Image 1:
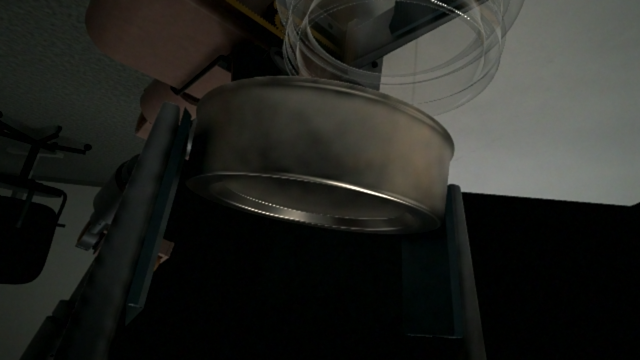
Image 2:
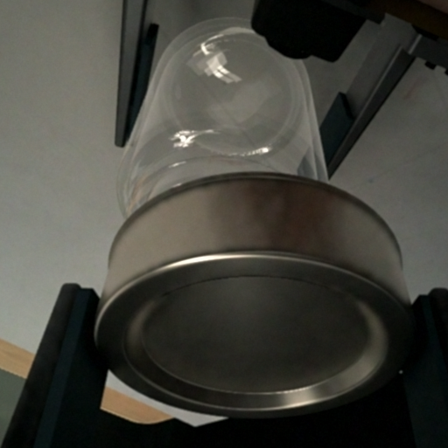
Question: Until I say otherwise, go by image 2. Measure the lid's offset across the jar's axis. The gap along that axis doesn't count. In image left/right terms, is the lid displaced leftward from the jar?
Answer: No
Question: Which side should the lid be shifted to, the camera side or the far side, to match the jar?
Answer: The far side, 12.8 mm.
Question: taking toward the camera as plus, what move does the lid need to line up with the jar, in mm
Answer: -12.8 mm
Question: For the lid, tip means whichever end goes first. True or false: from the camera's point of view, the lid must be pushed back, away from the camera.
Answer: True
